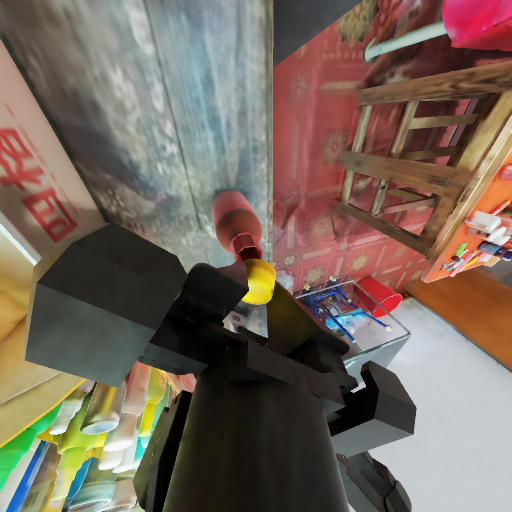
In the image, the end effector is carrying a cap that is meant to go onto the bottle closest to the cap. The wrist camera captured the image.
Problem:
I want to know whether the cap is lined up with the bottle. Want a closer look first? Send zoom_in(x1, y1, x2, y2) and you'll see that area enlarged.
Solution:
zoom_in(200, 220, 300, 320)
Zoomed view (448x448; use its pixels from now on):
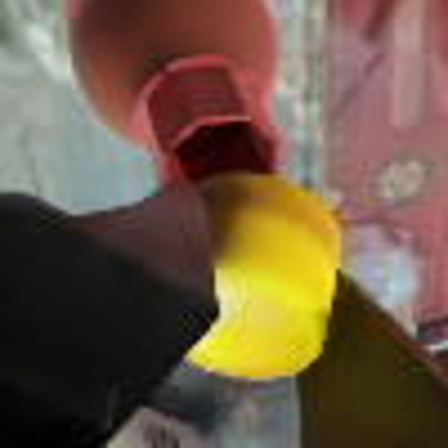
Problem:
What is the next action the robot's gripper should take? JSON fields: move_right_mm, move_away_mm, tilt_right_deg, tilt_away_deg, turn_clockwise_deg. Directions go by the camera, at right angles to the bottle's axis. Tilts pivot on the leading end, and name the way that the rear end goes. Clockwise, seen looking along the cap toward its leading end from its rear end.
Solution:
{"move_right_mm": -2.9, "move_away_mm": -3.4, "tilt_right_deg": 28, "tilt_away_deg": -2, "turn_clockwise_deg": 0}
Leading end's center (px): [258, 224]
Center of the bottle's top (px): [221, 168]
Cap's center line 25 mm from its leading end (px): [232, 326]
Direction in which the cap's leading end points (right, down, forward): [0.20, -0.70, 0.69]
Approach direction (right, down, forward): [-0.25, -0.56, 0.79]
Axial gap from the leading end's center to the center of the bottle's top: 17.7 mm
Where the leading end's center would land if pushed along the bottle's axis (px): [237, 175]
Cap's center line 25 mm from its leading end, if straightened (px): [293, 310]
